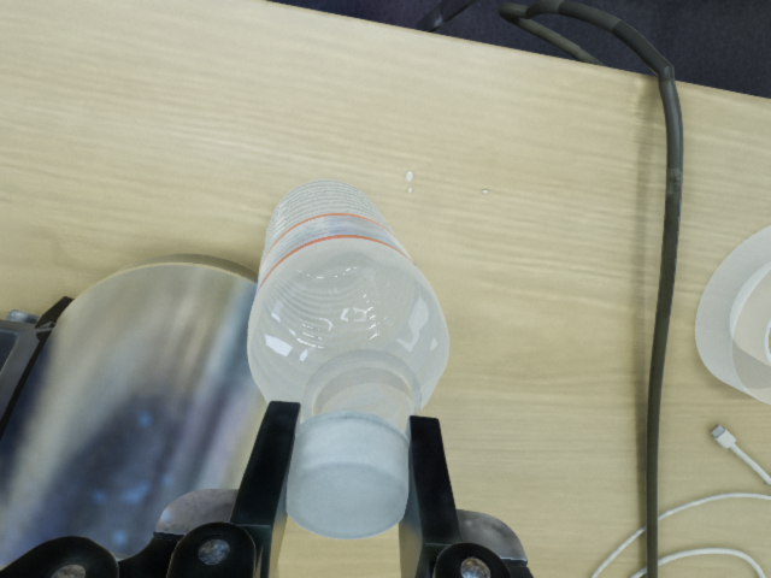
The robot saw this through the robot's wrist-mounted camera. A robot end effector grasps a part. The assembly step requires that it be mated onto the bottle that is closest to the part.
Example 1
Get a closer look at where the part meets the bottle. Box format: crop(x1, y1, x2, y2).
crop(240, 348, 470, 578)
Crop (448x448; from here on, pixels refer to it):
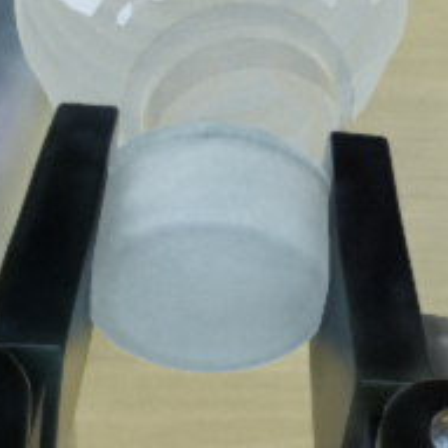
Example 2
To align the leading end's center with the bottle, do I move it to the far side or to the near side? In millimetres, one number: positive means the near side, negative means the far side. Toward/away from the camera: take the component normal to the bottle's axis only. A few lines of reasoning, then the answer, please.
Leading end at (212, 211), bottle at (250, 160)
Gap along the axis ≈ 6.4 mm
Pushed straight on, it lands at (207, 177)
Its miss has a component of 7.4 px to the far side
Scale that way ≈ 6.92 px/mm
Offset = 7.4 / 6.92 = 1.1 mm
Answer: 1.1
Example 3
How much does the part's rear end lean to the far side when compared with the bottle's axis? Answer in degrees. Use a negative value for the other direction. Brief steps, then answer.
Leading end at (212, 211)
10 mm back along its center line: (207, 286)
If it were straight, that would be at (221, 271)
The difference has a component of 13.7 px to the far side
At about 7.51 px/mm, that's 13.7 / 7.51 = 1.8 mm
Its rear end leans asin(1.8 / 10) = 10° that way, so its leading end points to the near side
Answer: 10
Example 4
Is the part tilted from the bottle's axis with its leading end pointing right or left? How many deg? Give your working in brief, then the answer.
Leading end at (212, 211)
10 mm back along its center line: (207, 286)
If it were straight, that would be at (221, 271)
The difference has a component of 16.8 px left
At about 9.5 px/mm, that's 16.8 / 9.5 = 1.8 mm
Its rear end leans asin(1.8 / 10) = 10° that way, so its leading end points right
Answer: 10 deg right
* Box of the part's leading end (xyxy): [87, 120, 338, 291]
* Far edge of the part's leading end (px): (232, 290)
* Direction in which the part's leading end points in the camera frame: [0.00, -0.53, 0.85]
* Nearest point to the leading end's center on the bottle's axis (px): (257, 194)
